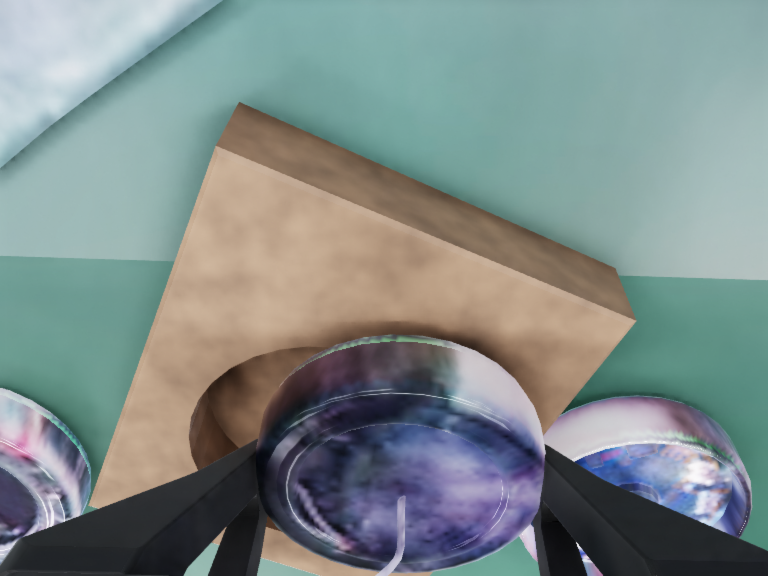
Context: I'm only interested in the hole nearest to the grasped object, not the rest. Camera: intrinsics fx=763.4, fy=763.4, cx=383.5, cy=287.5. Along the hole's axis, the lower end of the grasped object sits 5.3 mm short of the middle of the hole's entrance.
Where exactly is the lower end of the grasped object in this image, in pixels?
x=400, y=433

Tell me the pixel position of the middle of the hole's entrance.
x=324, y=452

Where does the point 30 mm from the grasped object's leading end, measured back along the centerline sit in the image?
x=398, y=546

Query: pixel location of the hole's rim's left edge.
x=188, y=442

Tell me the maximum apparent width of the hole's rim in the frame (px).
272 px

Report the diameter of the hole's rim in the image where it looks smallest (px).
190 px

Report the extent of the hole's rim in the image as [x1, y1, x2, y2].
[190, 346, 459, 539]

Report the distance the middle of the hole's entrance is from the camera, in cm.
19.5 cm

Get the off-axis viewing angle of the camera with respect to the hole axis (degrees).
46.8 deg

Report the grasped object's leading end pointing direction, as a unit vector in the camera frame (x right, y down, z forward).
[0.03, -0.61, 0.79]

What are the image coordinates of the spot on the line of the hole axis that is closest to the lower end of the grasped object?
x=322, y=468

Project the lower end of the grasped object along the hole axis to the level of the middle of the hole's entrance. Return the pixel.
x=400, y=417

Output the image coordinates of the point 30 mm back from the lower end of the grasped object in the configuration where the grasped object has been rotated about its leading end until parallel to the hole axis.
x=398, y=541

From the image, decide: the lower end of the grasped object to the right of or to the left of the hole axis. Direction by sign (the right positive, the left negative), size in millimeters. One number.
17.9

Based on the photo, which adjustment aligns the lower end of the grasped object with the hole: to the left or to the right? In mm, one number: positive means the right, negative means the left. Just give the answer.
-17.9

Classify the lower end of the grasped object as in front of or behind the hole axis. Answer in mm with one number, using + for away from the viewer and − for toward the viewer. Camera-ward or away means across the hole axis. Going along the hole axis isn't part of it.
-13.8

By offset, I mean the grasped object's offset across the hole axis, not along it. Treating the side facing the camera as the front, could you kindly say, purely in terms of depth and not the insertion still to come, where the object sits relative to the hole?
In front of it

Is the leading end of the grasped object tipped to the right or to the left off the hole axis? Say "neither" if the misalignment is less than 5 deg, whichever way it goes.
neither

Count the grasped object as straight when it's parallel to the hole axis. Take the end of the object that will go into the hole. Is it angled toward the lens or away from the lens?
Toward the lens

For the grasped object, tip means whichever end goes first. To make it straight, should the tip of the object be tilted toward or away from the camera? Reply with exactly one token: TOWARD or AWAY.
AWAY
